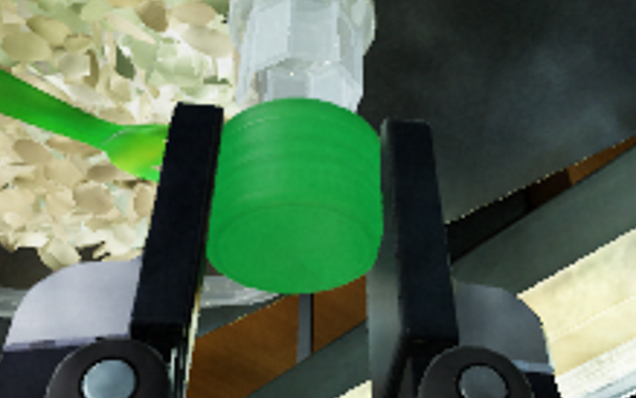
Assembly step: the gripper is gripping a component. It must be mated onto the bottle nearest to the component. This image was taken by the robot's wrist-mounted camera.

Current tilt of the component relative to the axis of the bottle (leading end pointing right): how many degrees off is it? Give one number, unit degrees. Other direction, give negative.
-1
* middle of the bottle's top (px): x=299, y=97
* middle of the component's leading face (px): x=297, y=146
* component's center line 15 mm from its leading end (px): x=295, y=232
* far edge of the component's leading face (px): x=294, y=196
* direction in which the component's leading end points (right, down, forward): [-0.05, -0.67, 0.74]
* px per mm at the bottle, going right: 6.4
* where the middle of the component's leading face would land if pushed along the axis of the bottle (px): x=298, y=104
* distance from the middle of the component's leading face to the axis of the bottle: 1.6 mm
